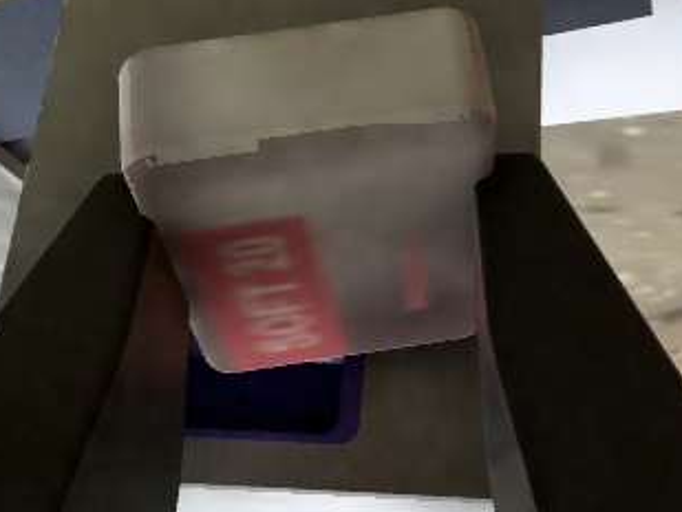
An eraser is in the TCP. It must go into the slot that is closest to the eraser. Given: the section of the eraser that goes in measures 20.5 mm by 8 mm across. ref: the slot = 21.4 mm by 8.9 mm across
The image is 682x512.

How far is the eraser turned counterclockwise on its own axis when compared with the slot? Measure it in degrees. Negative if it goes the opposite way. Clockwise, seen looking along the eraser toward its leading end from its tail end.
12
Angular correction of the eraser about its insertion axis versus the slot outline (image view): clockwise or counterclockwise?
clockwise
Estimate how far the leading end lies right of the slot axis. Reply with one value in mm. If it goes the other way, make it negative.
11.3
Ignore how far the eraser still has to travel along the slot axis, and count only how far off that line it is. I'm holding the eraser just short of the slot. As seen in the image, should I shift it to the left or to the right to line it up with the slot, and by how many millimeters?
To the left, 11.3 mm
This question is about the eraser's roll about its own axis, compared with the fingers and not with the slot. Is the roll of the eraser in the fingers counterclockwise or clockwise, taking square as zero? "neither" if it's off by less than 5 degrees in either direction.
Counterclockwise
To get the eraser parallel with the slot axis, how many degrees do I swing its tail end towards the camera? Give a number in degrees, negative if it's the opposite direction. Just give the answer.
3
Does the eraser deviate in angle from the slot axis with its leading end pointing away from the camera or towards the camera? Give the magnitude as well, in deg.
3 degrees towards
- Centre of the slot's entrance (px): (203, 370)
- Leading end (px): (344, 308)
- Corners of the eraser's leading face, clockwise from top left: (204, 279), (469, 240), (487, 339), (211, 381)
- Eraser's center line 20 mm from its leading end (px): (320, 179)
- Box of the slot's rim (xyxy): [54, 308, 346, 434]
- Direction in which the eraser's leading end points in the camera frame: [0.02, 0.57, 0.82]
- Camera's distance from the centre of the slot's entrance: 11.3 cm
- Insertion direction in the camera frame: [0.01, 0.53, 0.85]
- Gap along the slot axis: 6.9 mm
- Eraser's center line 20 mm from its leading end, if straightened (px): (325, 192)
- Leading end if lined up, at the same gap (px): (189, 339)
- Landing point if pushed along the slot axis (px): (349, 340)
